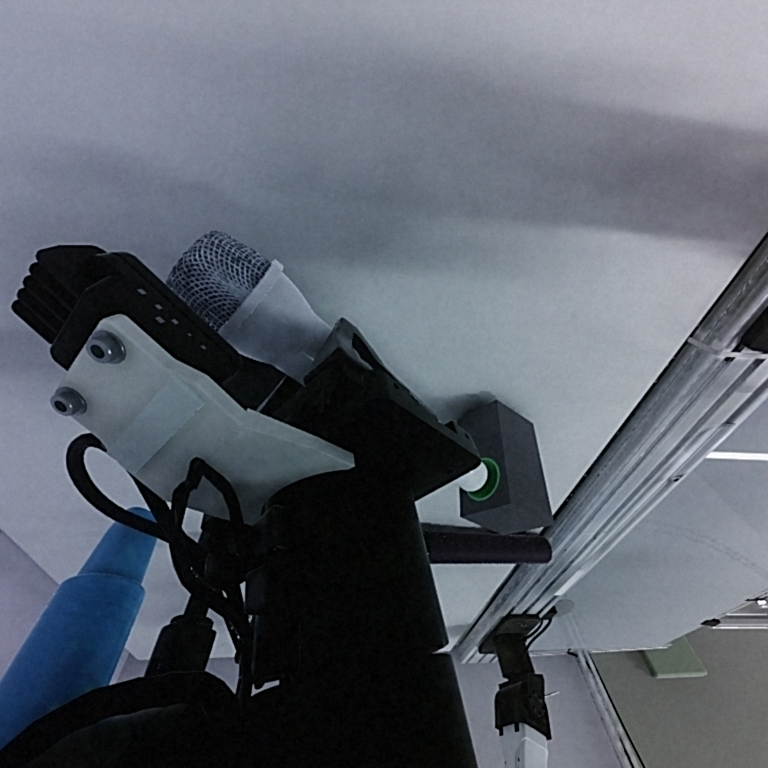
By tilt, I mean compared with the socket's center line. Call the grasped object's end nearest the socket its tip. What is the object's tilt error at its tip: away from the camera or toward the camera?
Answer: The tip is off by 6° away from the camera.
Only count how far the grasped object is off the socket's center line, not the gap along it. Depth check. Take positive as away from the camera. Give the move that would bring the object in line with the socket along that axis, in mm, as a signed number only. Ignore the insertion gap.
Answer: +9.2
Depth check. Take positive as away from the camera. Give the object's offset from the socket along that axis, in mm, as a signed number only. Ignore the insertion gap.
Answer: -9.2
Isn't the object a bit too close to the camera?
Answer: Yes
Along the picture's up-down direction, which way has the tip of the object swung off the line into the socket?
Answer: Downward
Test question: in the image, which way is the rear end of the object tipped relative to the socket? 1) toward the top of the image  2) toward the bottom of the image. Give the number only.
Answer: 1
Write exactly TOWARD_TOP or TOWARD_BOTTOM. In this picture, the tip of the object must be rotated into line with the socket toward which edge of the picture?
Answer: TOWARD_TOP
